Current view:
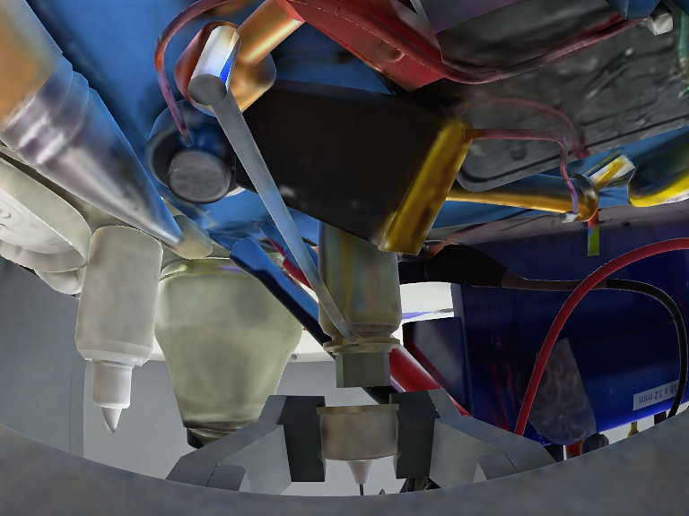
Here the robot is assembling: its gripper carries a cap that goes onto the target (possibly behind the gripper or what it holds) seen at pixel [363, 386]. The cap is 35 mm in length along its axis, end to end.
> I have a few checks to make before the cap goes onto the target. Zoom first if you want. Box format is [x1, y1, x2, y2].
[280, 330, 460, 510]
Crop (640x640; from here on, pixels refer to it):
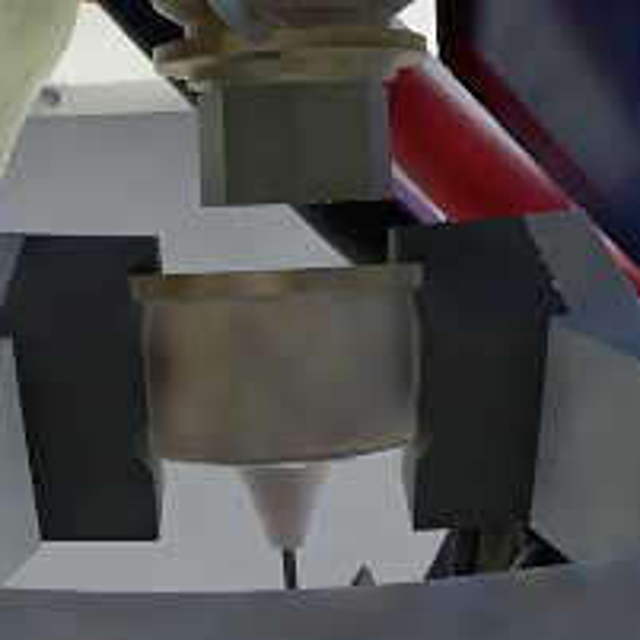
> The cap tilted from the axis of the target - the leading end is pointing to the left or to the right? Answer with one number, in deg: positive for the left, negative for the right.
0
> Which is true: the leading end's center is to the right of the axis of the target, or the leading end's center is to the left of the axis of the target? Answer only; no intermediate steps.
left
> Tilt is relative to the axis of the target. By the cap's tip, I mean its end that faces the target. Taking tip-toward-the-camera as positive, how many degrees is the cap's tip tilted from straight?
-4 degrees
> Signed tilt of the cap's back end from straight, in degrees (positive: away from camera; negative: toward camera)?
-4°
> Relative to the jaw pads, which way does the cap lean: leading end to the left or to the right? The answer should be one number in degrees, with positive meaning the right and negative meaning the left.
0
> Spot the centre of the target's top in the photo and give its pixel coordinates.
(297,203)
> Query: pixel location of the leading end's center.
(275,273)
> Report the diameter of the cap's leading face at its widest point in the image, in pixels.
290 px
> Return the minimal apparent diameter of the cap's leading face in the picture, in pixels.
7 px
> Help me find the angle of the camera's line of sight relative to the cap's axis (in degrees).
89°
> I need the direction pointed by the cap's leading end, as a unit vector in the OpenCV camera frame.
[-0.04, -0.90, 0.44]
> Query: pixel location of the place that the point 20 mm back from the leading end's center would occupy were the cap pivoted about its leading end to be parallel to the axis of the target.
(286,551)
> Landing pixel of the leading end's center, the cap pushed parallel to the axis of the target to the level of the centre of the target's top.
(272,204)
